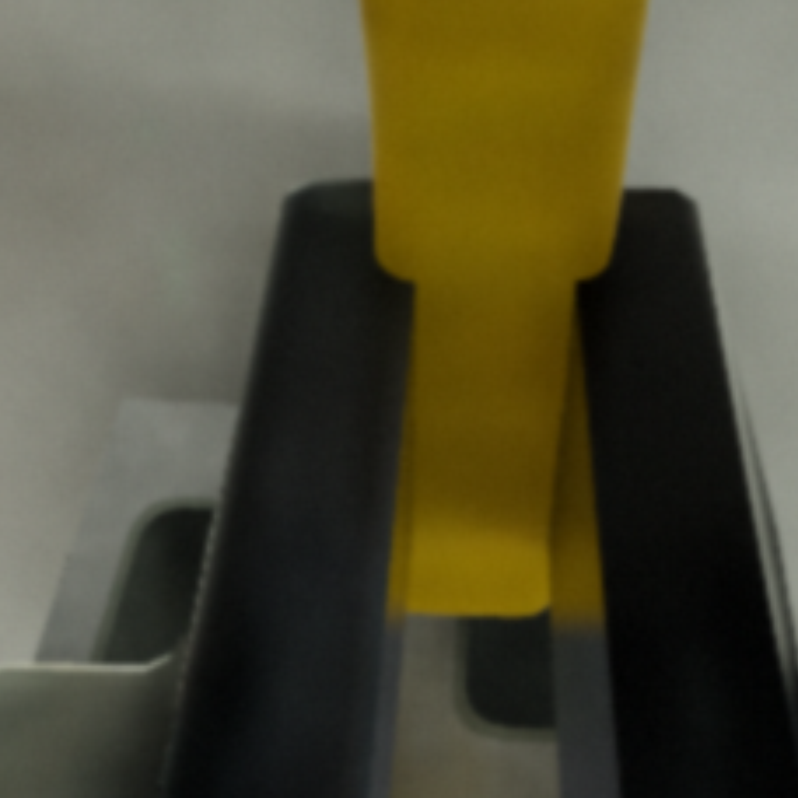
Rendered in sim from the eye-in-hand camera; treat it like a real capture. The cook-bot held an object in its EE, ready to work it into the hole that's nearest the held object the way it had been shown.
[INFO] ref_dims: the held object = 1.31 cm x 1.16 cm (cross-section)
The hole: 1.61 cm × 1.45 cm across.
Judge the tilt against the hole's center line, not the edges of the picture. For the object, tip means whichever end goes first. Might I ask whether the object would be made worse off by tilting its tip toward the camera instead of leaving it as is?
No

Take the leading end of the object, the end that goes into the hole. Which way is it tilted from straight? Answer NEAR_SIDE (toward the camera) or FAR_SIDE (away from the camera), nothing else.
FAR_SIDE

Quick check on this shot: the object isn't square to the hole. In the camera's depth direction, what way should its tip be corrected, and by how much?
Toward the camera, 4°

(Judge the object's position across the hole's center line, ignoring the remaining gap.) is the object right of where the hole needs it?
no

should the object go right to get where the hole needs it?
yes

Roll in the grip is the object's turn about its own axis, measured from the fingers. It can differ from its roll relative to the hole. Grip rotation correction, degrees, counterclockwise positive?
+2°

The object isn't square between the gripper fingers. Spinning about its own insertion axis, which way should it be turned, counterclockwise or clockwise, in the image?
counterclockwise

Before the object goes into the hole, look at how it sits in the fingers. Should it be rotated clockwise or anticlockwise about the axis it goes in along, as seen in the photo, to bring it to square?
It should be rotated anticlockwise.
